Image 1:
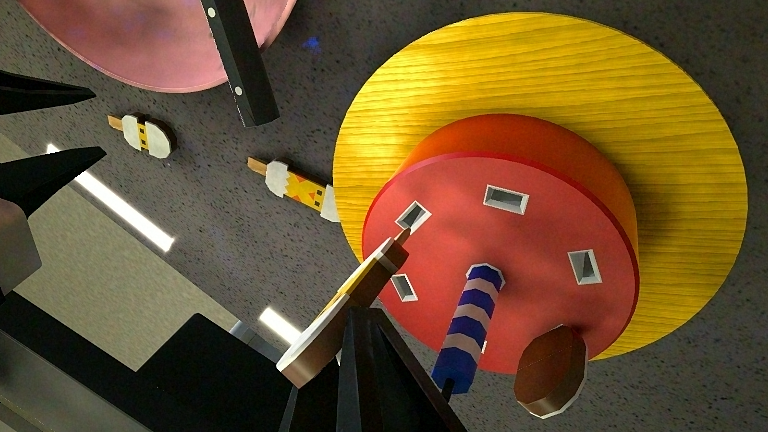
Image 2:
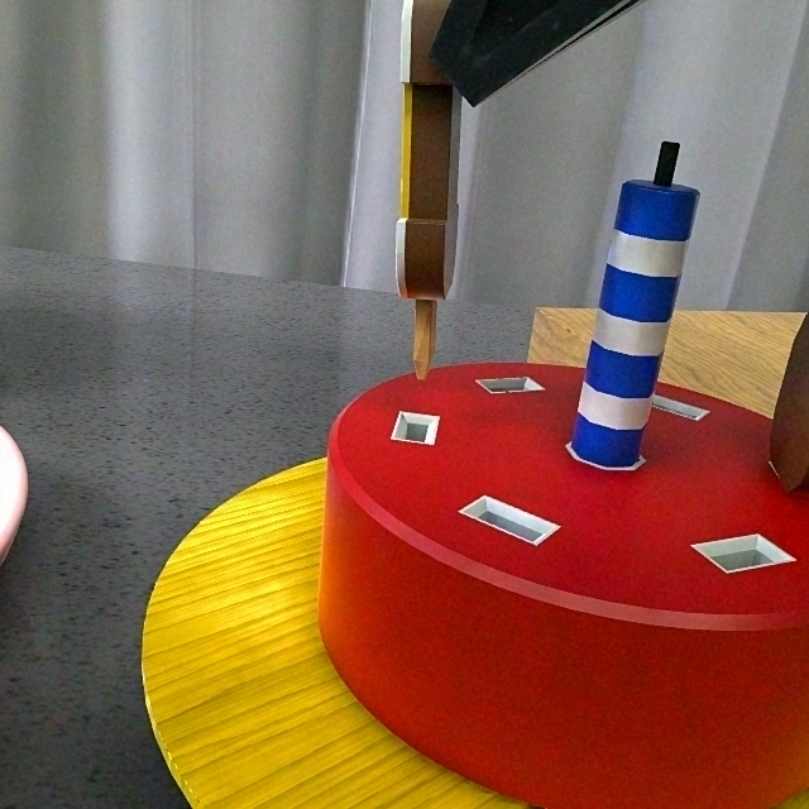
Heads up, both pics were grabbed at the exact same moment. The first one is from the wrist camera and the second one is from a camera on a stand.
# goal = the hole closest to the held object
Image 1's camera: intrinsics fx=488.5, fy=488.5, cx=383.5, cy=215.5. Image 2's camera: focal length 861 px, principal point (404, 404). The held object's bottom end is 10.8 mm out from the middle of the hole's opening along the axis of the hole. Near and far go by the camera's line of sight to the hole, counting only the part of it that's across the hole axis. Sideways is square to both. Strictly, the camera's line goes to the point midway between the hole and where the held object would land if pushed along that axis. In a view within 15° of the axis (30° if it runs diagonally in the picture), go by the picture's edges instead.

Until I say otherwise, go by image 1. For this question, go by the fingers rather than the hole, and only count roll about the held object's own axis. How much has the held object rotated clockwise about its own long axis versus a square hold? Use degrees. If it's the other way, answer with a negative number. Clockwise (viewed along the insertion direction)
-1

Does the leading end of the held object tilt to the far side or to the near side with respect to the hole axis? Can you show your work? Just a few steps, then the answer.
If it were straight, the held object would be seen about 40° from end-on
It's seen about 38° from end-on
Its tail end leans 40 - 38 = 2° to the near side, so its leading end points to the far side
Answer: far side

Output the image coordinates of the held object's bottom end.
(404, 233)

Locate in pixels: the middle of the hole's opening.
(412, 218)

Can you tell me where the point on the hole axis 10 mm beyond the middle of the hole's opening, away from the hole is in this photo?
(403, 232)

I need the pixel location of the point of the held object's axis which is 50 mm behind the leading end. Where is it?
(334, 321)

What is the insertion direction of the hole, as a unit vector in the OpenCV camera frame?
[0.37, -0.52, 0.77]

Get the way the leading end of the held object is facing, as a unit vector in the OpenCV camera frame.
[0.42, -0.46, 0.78]

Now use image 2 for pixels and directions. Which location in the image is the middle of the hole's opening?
(416, 427)

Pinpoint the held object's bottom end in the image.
(423, 374)

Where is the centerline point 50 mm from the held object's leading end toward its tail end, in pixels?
(434, 90)

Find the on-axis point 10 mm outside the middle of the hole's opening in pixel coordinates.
(421, 378)

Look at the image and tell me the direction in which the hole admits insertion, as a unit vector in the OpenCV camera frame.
[-0.10, 0.92, 0.37]

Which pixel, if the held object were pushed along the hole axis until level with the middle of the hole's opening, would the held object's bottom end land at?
(417, 427)

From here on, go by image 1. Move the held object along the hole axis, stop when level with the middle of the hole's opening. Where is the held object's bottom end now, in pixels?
(413, 218)
